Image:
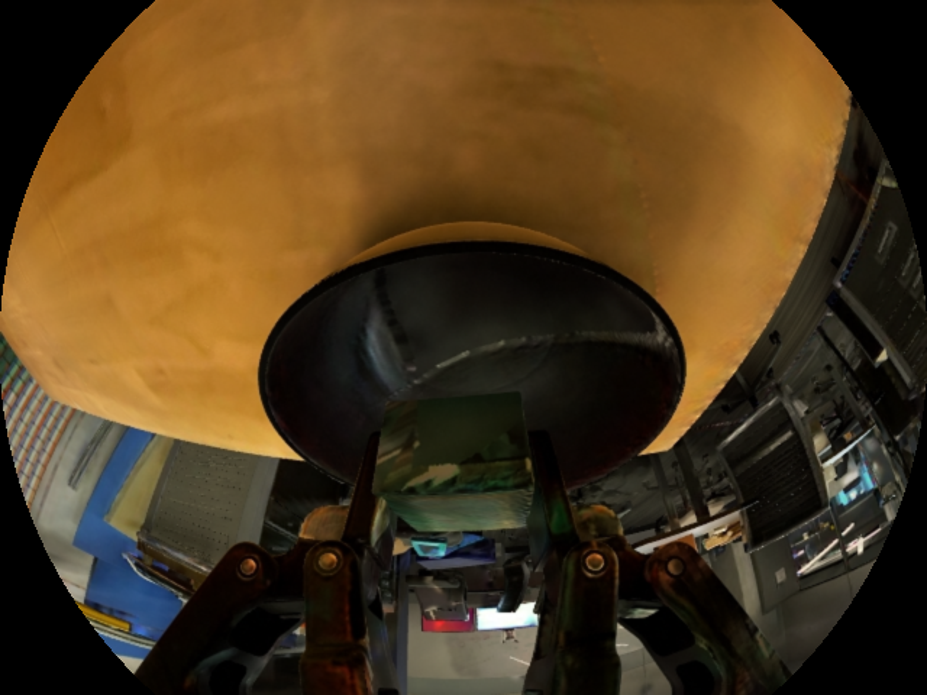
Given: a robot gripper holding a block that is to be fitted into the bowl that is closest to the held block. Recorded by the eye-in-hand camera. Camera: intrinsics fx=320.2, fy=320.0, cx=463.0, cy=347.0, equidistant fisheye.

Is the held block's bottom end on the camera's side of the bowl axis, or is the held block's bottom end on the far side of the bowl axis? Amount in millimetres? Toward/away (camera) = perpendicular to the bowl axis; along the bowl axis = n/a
Camera's side, 24.3 mm
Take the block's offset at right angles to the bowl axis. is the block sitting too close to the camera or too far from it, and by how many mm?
too close to the camera, 24.3 mm
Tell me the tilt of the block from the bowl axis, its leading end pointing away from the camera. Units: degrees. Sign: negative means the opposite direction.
0
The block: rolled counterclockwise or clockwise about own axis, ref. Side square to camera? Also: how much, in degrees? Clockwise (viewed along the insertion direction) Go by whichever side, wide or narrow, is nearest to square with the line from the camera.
Counterclockwise, 8 degrees
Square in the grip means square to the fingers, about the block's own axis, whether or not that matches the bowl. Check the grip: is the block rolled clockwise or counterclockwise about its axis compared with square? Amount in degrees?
Counterclockwise, 8 degrees
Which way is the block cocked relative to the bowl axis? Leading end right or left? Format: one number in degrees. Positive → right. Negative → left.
1
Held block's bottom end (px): (461, 431)
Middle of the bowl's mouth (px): (476, 446)
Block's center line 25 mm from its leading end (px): (461, 505)
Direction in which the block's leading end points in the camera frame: [-0.01, -0.70, 0.72]
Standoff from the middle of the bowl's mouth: 7.1 mm
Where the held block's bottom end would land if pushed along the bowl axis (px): (461, 413)
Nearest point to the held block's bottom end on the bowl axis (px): (476, 462)
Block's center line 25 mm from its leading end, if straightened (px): (462, 506)
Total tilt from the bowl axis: 1 degree
